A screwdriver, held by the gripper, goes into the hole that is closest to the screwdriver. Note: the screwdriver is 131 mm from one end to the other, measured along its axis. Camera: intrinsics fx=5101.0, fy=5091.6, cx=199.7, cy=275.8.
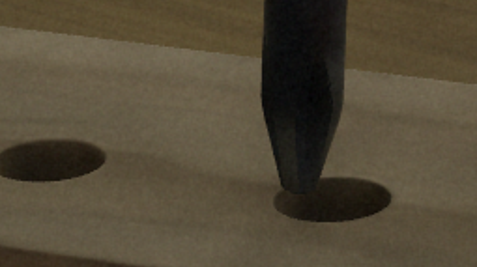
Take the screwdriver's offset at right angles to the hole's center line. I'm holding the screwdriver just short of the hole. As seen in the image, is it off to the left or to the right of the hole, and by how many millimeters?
To the left, 4.1 mm
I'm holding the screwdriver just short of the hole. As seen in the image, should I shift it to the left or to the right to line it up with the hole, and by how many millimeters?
To the right, 4.1 mm
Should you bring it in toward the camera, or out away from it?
Out away from it
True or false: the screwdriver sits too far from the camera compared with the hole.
False
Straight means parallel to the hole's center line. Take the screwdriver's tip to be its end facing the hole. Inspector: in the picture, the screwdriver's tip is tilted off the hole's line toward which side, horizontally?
Left
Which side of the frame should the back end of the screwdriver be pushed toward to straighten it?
Left
